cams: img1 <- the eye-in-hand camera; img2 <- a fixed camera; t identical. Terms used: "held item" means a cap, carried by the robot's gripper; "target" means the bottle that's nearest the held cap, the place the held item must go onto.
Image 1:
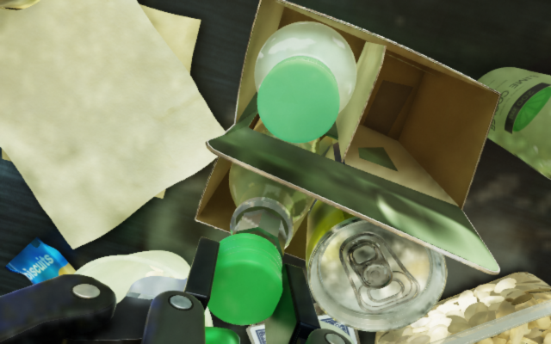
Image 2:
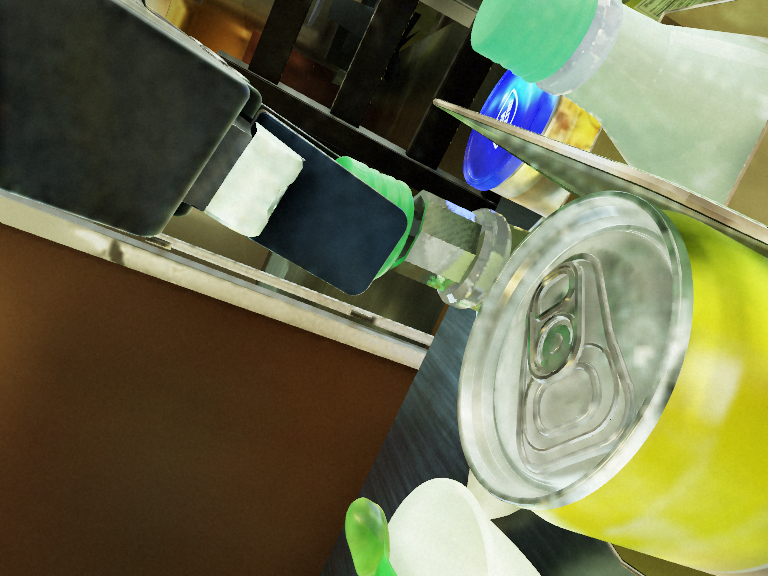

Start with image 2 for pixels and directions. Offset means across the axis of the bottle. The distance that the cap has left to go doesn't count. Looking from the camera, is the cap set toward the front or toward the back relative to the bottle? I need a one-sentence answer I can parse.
It is set toward the back.

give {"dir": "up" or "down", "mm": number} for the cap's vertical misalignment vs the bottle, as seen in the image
{"dir": "down", "mm": 3.0}

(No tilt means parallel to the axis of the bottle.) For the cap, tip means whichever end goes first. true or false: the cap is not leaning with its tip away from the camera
false

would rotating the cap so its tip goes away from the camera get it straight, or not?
no
